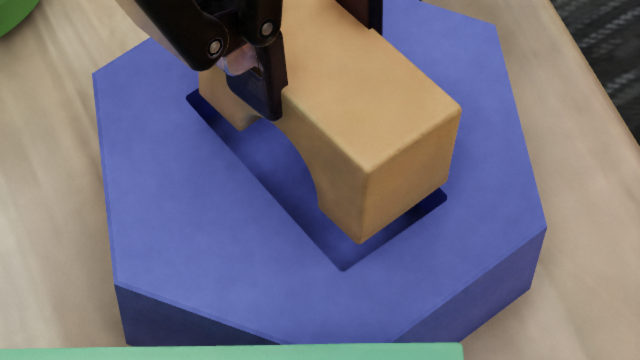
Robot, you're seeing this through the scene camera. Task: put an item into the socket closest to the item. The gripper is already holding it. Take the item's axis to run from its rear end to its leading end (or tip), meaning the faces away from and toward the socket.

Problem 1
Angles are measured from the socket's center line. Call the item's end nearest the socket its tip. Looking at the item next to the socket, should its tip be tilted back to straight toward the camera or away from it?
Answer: Its tip should be tilted back away from the camera.
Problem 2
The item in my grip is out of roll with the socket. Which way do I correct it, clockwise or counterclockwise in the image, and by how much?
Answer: Clockwise, by 3°.
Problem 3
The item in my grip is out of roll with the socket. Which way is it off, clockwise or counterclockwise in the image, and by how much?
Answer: Counterclockwise, by 3°.
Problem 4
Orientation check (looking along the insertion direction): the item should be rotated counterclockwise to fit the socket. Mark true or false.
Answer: False
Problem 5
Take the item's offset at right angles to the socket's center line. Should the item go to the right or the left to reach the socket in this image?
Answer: The left
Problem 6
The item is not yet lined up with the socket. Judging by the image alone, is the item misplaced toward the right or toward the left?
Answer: Toward the right
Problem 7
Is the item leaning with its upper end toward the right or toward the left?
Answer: Its upper end is leaning toward the right.
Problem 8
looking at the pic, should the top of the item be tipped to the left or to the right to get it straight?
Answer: left
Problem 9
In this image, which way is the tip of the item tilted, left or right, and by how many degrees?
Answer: Left, 2 degrees
